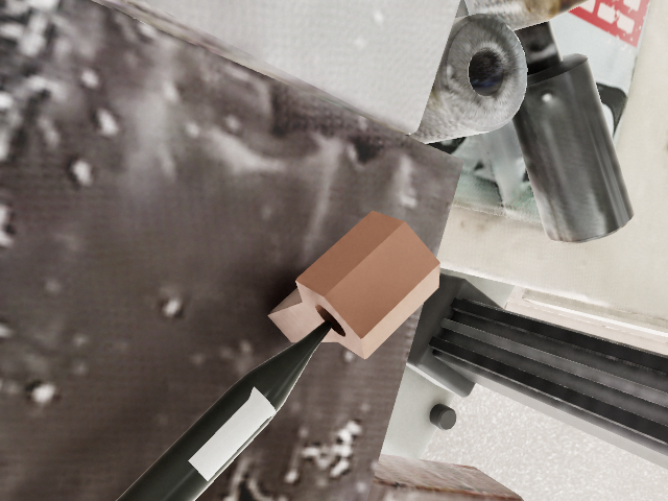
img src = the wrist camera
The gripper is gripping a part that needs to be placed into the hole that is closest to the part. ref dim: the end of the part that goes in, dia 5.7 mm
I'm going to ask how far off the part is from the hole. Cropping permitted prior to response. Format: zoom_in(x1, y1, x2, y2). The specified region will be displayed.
zoom_in(180, 260, 390, 470)
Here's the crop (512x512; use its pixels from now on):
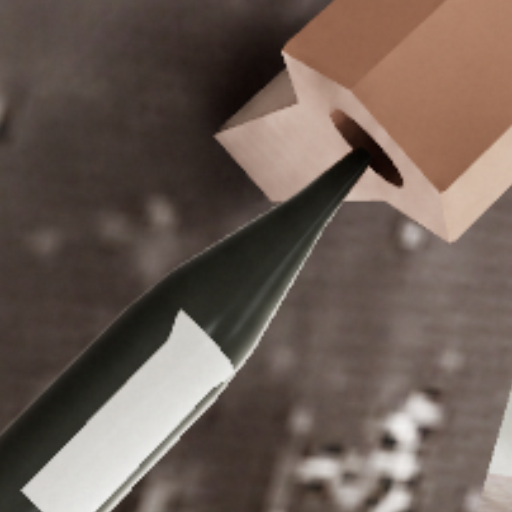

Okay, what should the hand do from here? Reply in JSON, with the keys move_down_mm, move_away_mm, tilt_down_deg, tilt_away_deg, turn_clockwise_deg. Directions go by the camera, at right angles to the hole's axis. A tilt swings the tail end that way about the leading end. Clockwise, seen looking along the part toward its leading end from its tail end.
{"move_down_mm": -0.3, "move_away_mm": 2.0, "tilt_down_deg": -2, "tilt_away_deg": 5, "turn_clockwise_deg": 0}
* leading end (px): [365, 153]
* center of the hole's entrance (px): [365, 147]
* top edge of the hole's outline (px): [328, 107]
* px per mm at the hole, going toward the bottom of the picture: 13.4
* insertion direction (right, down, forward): [0.71, -0.64, 0.29]

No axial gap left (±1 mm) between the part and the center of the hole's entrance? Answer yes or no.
yes
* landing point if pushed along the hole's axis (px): [372, 146]
